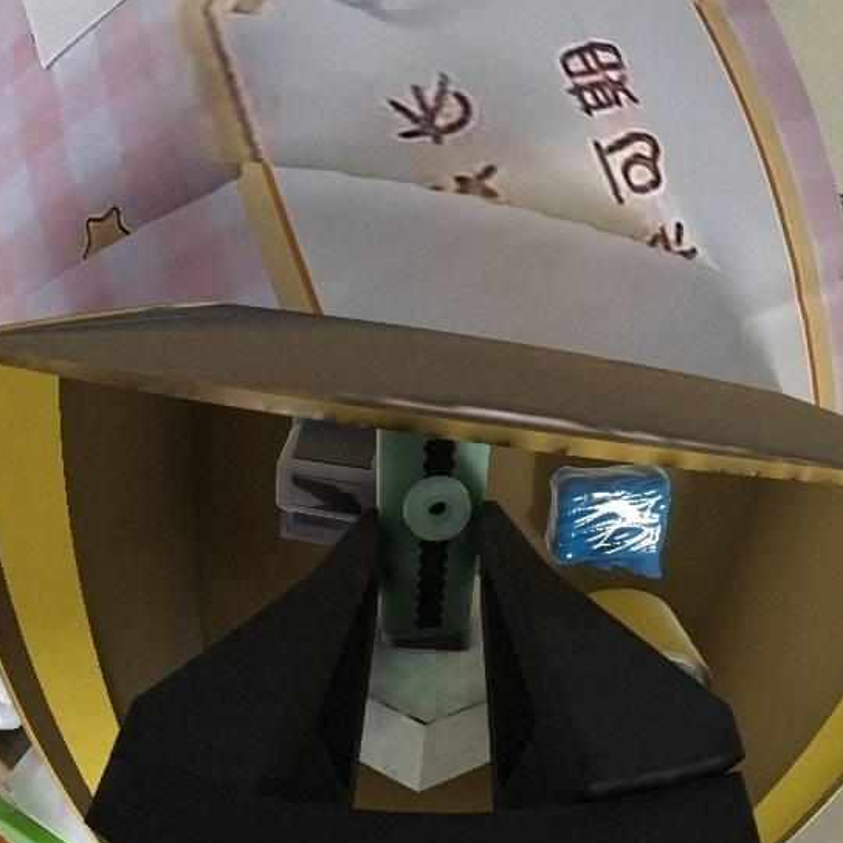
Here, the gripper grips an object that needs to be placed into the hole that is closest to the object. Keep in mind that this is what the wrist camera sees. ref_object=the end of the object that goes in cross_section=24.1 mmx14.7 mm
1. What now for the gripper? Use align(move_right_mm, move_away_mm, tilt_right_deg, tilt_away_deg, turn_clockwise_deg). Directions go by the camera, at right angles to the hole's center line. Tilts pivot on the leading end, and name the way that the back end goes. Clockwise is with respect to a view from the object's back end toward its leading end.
align(1.7, -0.4, 0, 0, 12)

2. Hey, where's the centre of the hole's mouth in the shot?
[428, 632]

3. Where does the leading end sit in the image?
[422, 626]

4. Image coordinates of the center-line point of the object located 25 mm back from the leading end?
[427, 548]

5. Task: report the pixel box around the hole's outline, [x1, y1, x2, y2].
[381, 614, 474, 651]

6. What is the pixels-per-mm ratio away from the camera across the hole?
2.3

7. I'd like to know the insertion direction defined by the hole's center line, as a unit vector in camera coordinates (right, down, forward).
[-0.04, 0.98, 0.22]

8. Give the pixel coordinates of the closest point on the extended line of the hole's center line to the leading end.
[428, 627]

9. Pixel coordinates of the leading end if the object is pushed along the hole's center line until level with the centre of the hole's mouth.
[421, 631]
